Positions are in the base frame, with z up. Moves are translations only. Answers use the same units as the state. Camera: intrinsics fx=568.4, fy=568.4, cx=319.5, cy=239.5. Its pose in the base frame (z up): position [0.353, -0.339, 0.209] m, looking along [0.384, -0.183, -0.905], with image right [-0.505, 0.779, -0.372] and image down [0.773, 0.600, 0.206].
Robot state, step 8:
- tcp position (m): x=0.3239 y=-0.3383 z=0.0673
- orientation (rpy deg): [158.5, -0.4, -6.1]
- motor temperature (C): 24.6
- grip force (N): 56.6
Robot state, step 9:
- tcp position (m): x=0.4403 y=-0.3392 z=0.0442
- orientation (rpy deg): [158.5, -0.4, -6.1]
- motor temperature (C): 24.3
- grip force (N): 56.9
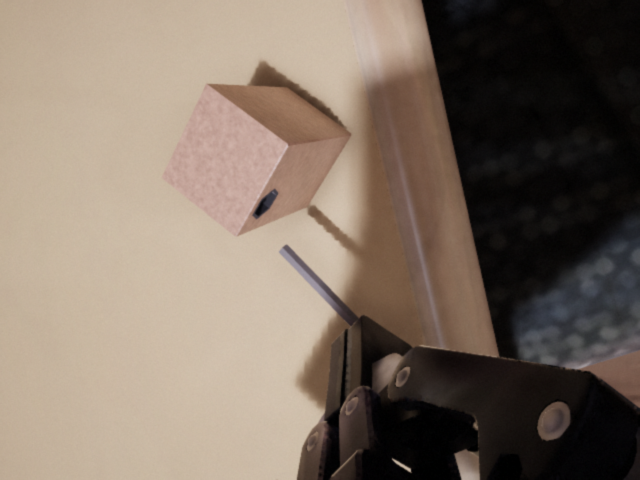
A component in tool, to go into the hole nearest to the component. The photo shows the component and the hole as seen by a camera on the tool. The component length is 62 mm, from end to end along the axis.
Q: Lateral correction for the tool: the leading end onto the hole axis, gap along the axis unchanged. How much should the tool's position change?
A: x=-0.0122 y=0.0000 z=0.0074
